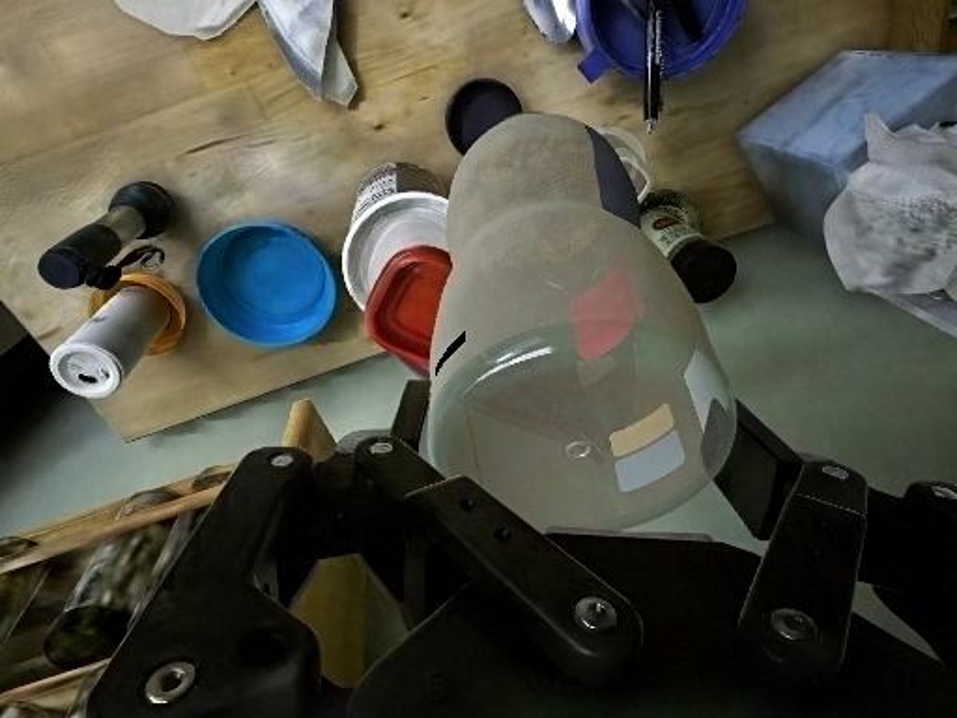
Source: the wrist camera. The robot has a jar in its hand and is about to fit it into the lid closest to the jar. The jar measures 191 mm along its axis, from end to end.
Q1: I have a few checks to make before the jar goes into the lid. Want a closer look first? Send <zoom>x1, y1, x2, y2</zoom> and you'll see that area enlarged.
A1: <zoom>240, 0, 830, 590</zoom>
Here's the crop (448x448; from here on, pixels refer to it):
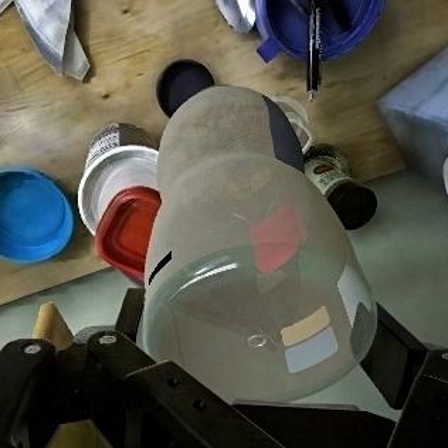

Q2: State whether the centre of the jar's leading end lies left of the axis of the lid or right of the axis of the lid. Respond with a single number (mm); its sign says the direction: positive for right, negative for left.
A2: -5

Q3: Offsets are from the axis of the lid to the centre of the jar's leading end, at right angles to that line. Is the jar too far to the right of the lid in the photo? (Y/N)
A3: N

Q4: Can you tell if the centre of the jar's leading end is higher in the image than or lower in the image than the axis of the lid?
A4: Higher

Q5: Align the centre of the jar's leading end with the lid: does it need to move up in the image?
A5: No

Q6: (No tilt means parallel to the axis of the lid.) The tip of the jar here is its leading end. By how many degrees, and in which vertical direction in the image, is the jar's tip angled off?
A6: 11° up

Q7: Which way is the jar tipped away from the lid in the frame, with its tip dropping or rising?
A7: rising
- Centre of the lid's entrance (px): [186, 92]
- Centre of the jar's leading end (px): [221, 127]
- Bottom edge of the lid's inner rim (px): [186, 121]
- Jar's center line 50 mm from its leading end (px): [226, 161]
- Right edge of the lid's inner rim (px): [213, 92]
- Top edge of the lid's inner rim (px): [186, 61]
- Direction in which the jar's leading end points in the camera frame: [0.01, -0.67, 0.74]
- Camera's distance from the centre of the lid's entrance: 49.2 cm
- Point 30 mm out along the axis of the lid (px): [190, 97]

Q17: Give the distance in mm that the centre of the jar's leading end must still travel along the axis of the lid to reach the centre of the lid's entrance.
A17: Hard to tell from nearly end-on: about 169 to 219 mm. A side view would help.
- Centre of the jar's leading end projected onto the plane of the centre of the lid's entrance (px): [182, 89]
